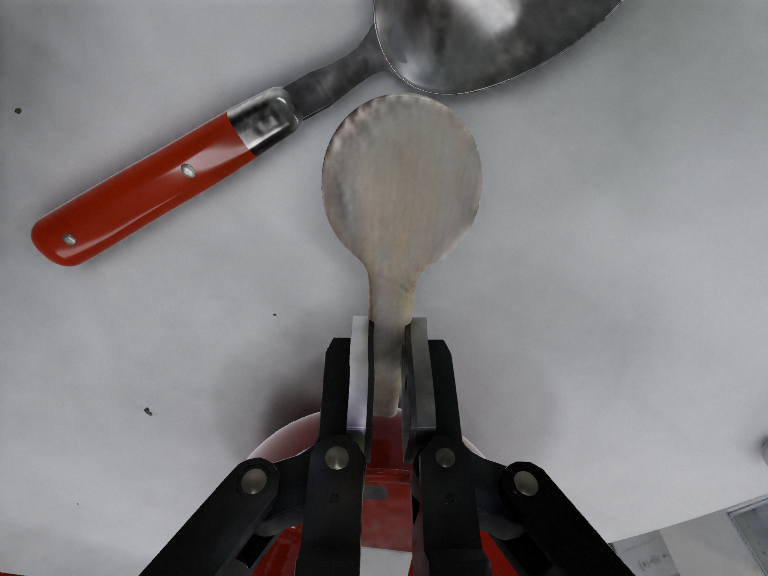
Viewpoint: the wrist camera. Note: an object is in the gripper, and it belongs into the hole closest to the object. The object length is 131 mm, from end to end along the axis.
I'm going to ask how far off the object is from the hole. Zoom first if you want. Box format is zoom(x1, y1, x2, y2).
zoom(250, 320, 490, 560)
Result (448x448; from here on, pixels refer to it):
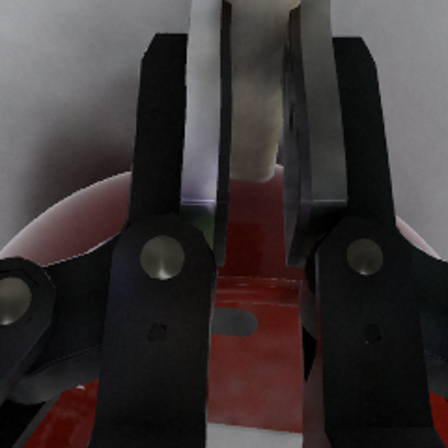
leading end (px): (241, 170)
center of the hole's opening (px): (226, 321)
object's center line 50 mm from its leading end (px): (254, 42)
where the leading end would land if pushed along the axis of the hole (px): (230, 285)
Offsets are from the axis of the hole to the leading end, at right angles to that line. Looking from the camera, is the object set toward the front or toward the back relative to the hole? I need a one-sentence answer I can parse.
It is set toward the back.
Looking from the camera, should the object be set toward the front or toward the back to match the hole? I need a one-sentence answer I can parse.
It should be set toward the front.
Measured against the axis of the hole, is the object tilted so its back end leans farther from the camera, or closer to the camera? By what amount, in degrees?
closer, 12.6 degrees
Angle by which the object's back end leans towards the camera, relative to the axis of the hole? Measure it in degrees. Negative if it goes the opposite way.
12.6
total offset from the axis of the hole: 9.2 mm
